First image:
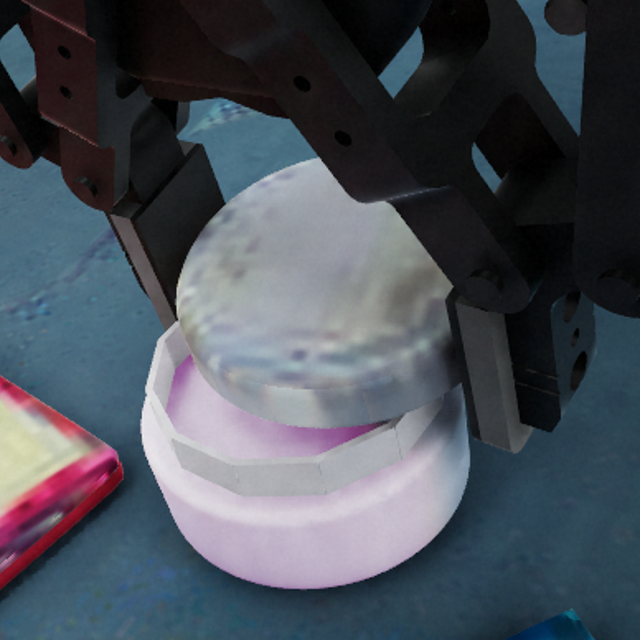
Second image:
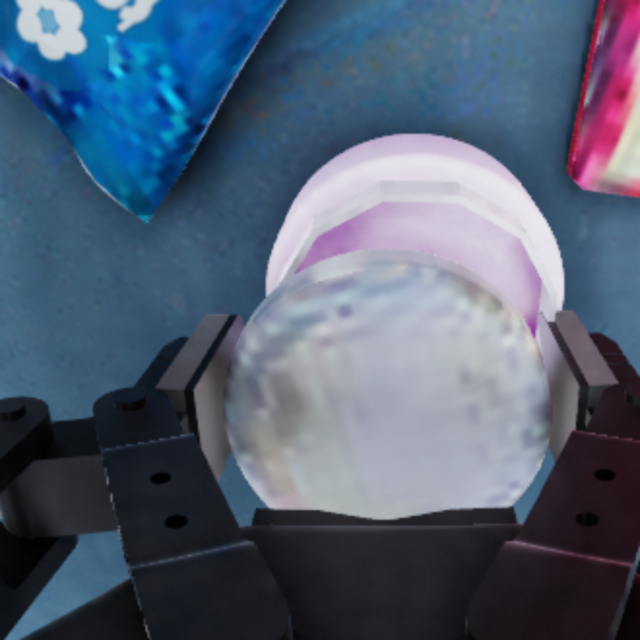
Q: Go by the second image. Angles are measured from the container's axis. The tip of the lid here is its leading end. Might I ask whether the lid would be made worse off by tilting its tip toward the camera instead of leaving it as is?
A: No
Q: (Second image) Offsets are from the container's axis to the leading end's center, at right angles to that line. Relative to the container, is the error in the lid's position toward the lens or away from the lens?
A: Away from the lens
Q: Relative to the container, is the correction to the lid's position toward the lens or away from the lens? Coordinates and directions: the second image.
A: Toward the lens
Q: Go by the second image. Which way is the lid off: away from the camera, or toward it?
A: away
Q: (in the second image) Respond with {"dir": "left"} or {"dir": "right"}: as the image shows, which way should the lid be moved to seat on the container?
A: {"dir": "right"}
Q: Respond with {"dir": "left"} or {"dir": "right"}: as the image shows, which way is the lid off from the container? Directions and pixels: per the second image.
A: {"dir": "left"}
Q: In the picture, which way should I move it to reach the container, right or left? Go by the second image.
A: right
